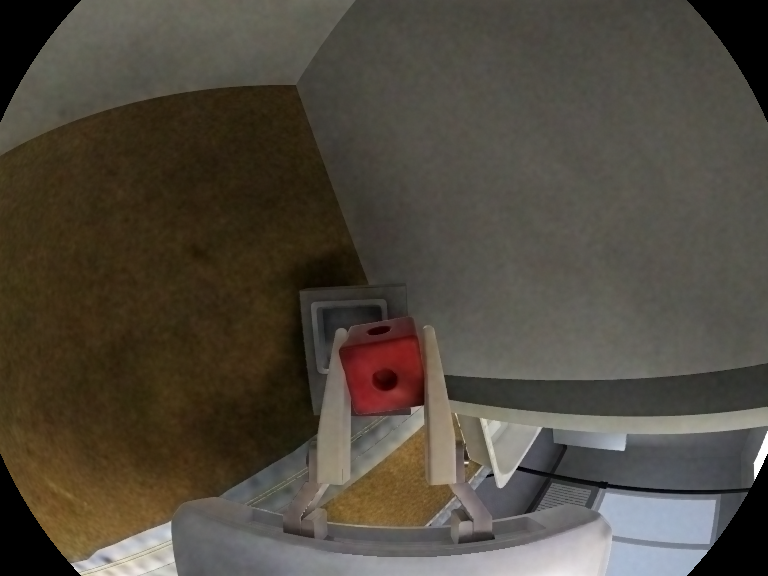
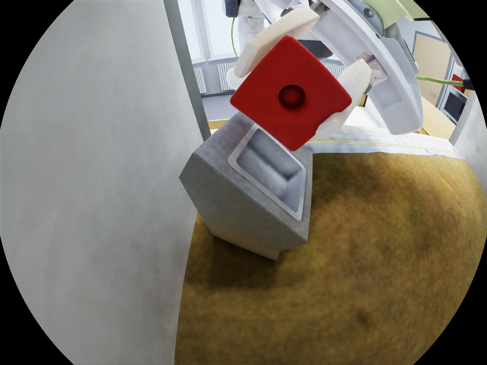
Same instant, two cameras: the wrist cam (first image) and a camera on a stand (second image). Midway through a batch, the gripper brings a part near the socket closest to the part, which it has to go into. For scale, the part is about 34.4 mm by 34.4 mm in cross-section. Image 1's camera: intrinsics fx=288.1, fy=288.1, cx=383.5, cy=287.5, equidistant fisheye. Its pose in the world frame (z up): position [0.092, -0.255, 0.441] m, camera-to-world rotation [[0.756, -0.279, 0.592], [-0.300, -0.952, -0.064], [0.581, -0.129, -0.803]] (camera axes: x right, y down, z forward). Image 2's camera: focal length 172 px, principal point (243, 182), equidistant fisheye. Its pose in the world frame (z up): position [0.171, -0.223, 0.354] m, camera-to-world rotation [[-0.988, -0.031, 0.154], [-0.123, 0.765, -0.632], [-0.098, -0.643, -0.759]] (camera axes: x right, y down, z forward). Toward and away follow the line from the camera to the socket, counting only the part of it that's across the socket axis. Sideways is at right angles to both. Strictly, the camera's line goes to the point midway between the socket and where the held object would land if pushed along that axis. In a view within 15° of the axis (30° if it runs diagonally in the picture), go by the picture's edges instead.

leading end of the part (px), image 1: (387, 350)
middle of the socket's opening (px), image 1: (350, 338)
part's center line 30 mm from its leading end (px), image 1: (385, 375)
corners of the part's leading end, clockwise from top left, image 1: (349, 325), (413, 314), (422, 372), (363, 381)
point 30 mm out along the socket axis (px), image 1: (341, 353)
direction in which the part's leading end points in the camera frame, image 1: [0.04, -0.17, 0.98]
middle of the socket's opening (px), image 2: (276, 165)
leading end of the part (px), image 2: (264, 115)
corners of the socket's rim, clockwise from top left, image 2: (258, 127), (303, 168), (297, 214), (234, 162)
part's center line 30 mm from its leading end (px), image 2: (308, 70)
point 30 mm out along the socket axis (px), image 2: (321, 130)
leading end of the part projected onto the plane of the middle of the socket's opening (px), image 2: (246, 134)
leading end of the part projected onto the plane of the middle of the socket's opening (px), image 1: (387, 342)

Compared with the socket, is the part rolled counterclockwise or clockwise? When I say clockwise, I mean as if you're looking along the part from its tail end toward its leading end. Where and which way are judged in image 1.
counterclockwise

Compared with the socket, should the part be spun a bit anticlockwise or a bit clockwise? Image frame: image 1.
clockwise

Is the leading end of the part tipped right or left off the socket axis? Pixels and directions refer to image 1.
left

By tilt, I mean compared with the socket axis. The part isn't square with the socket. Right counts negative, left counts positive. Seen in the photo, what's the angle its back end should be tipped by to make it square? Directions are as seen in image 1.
2°

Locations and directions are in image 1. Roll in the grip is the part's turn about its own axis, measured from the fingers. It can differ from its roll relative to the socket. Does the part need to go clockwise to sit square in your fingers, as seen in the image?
Yes

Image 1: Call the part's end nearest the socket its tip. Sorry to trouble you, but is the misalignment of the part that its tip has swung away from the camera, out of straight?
No

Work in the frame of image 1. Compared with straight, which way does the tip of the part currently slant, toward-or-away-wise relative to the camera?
Toward the camera
